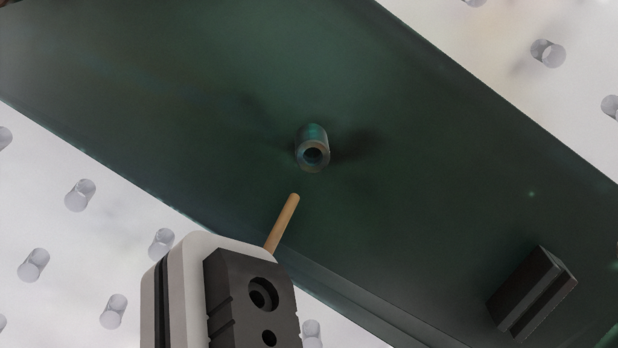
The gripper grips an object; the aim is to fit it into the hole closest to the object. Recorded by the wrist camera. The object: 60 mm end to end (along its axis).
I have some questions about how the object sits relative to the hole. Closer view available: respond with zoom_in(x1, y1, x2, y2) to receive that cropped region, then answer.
zoom_in(220, 100, 370, 250)
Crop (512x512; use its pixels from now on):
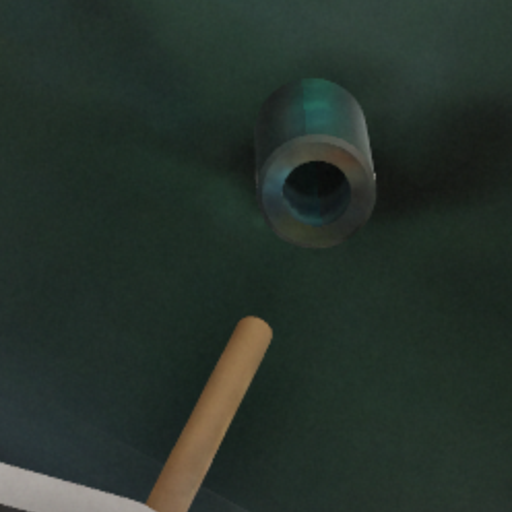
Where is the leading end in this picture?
x=255, y=329
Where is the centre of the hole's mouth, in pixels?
x=316, y=193
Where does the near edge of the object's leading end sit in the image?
x=253, y=314
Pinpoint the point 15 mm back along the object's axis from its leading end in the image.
x=186, y=467
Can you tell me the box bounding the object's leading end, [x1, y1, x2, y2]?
[237, 314, 273, 345]
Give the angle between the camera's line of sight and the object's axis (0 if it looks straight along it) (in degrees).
39.5°
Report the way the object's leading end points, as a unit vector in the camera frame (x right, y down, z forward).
[0.27, -0.54, 0.79]
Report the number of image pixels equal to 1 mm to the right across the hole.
15.1
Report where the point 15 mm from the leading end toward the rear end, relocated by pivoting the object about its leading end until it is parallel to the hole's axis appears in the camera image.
x=257, y=420
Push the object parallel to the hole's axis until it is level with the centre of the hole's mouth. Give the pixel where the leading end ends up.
x=255, y=321
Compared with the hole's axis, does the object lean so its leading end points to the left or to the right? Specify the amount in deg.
right, 17.9°
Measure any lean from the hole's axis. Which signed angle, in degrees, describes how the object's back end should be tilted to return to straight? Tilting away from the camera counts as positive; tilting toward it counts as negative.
-13.8°
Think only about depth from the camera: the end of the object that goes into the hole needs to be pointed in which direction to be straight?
Away from the camera
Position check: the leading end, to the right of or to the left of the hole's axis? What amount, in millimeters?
left, 4.6 mm
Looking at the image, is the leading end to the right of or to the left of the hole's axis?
left
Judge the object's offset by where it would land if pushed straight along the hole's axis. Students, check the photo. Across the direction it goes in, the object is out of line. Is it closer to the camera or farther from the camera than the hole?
Farther
